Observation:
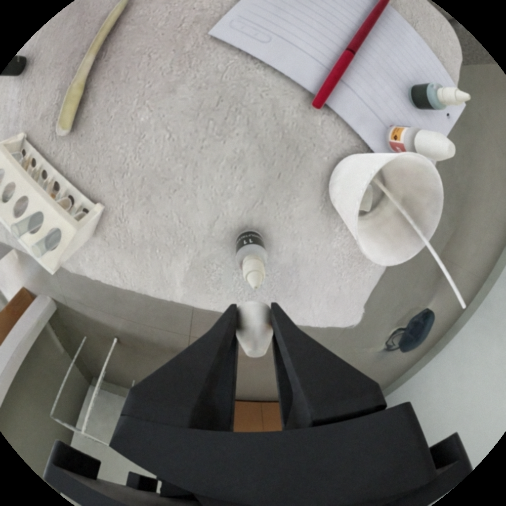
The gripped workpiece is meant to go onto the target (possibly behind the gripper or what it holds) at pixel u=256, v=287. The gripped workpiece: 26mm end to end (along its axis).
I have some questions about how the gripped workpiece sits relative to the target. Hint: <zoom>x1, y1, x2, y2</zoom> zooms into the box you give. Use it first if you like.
<zoom>190, 270, 300, 380</zoom>
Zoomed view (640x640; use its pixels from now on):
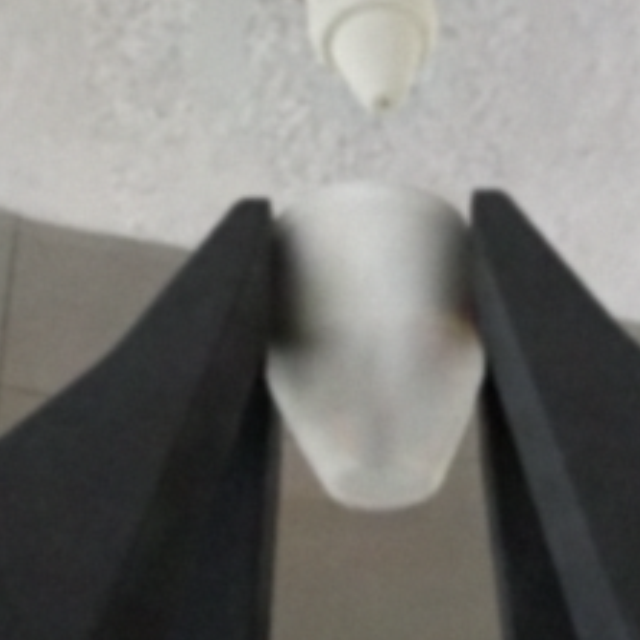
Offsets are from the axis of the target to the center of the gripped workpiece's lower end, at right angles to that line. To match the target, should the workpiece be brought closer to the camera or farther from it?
Closer
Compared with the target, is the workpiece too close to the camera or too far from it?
Too far
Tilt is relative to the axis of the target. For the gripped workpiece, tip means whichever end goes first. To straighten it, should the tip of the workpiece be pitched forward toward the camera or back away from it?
The tip should be pitched back away from the camera.
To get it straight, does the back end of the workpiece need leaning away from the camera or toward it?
Toward the camera
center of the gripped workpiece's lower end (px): x=367, y=246
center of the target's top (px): x=384, y=103
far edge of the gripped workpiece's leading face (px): x=373, y=307
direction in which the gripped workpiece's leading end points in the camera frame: [-0.05, -0.57, 0.82]
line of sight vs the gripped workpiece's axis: 51°
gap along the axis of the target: 12 mm
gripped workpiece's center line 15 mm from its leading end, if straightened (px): x=377, y=373
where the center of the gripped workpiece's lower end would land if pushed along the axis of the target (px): x=361, y=157
